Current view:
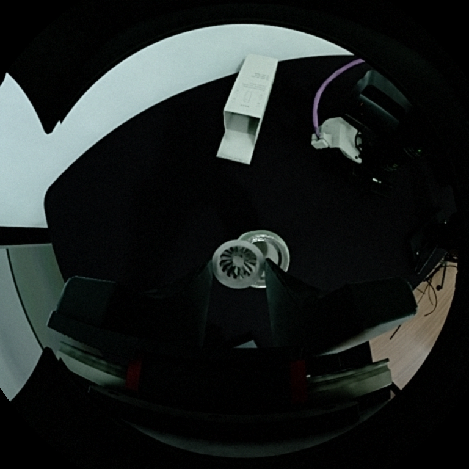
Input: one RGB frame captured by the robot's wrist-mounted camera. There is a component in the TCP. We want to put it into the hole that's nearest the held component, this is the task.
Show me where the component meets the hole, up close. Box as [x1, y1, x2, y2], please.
[190, 170, 350, 330]
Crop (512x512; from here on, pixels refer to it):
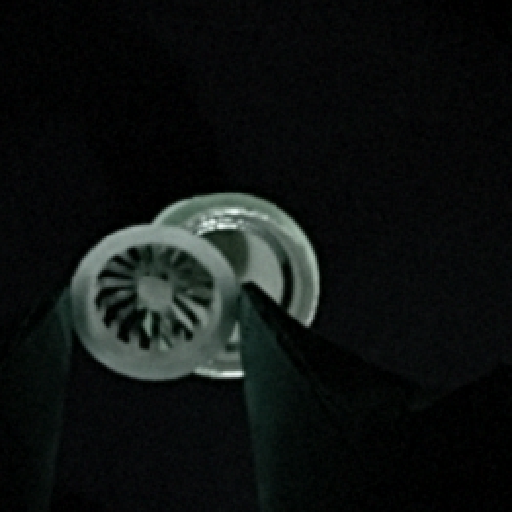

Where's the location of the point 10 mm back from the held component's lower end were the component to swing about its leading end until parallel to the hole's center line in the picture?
(156, 286)

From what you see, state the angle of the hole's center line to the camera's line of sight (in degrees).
11

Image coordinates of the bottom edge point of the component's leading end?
(156, 331)

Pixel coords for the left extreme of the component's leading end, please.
(99, 280)

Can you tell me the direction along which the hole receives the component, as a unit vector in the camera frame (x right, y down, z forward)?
[0.02, 0.00, 1.00]

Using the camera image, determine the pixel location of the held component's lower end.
(156, 281)

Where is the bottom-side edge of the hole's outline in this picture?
(232, 372)

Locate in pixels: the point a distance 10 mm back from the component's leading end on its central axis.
(155, 296)

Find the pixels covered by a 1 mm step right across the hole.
3.3

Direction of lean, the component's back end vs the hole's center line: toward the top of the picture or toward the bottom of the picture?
down

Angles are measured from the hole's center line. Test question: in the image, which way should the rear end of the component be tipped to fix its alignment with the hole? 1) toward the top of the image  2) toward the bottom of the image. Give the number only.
1

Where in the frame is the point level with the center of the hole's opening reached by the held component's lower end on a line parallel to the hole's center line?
(156, 276)

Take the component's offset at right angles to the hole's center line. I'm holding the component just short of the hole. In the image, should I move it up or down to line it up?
down

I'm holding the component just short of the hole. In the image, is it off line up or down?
up

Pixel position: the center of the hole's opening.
(234, 294)

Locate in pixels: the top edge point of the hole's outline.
(234, 213)

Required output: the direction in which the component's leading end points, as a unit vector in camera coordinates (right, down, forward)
[0.05, -0.27, 0.96]
